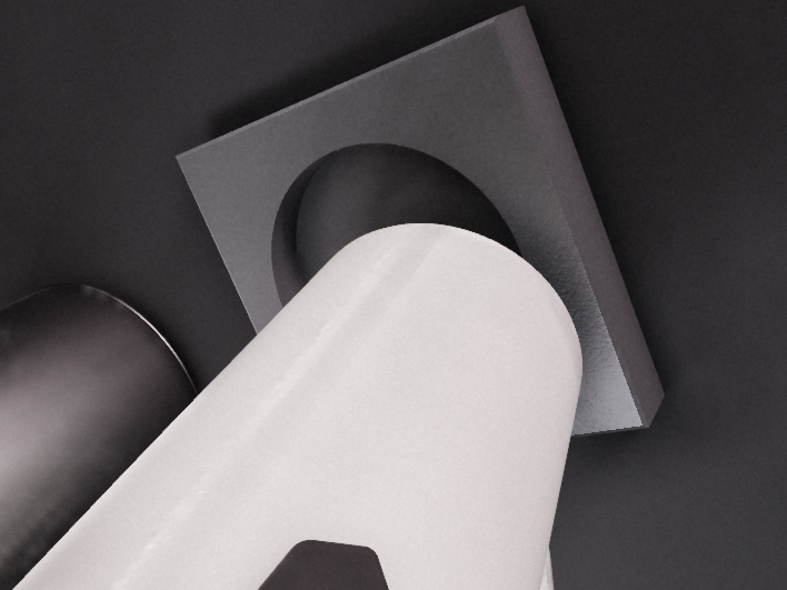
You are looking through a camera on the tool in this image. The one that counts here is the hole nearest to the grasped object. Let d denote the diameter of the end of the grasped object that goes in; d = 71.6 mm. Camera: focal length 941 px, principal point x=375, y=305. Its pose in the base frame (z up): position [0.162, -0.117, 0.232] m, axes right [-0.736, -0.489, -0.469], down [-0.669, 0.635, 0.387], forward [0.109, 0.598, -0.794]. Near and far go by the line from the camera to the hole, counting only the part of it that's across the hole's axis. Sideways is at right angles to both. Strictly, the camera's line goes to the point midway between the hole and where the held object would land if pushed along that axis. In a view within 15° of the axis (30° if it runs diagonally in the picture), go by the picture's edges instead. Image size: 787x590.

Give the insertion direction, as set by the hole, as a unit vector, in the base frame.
[0.00, 0.00, -1.00]
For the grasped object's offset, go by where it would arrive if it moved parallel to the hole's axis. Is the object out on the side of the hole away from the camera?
No
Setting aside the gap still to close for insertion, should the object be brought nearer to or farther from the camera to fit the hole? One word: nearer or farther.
farther
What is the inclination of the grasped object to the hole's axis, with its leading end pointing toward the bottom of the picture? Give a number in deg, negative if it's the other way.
-10.5
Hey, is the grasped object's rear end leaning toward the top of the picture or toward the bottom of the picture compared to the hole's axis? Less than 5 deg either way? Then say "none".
down
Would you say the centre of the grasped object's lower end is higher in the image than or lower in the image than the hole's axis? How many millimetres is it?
lower, 20 mm
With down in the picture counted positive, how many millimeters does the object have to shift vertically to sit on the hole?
-20 mm
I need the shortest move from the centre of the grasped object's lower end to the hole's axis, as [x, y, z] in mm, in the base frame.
[20.5, 3.1, 0.0]
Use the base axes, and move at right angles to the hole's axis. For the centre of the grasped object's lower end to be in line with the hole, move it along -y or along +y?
+y
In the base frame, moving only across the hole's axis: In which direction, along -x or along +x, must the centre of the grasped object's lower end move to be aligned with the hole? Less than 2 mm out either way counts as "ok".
+x
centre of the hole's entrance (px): x=392, y=284
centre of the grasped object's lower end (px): x=443, y=343
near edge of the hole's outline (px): x=485, y=195
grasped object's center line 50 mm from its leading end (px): x=373, y=476
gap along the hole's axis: 9 mm
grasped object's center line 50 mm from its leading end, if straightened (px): x=344, y=444
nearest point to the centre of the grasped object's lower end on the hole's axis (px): x=376, y=297
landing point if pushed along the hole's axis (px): x=456, y=329
